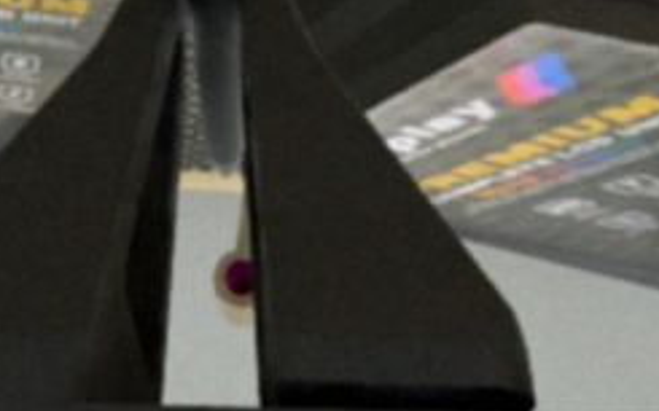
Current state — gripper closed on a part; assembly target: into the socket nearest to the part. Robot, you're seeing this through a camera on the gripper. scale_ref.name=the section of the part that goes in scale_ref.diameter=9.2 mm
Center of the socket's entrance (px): (242,277)
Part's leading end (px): (226,175)
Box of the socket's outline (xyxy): [226, 261, 257, 293]
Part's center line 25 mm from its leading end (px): (224,138)
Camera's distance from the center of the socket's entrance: 30.9 cm

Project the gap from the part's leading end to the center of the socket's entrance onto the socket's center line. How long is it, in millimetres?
Can't tell exactly from nearly end-on: probably 65 to 97 mm. A side view would settle it.
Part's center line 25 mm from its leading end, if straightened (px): (222,136)
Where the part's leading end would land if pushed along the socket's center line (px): (235,270)

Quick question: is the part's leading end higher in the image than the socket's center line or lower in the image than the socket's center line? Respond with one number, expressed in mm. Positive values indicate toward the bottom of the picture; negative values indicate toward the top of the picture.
-2.3

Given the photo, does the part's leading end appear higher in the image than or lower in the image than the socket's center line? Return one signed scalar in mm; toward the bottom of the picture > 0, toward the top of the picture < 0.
-2.3

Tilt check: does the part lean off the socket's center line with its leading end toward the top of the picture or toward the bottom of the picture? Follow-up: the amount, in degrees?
1.1 degrees up

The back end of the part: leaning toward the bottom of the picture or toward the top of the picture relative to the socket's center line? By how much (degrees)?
1.1 degrees down

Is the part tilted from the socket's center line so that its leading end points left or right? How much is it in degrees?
0.7 degrees left
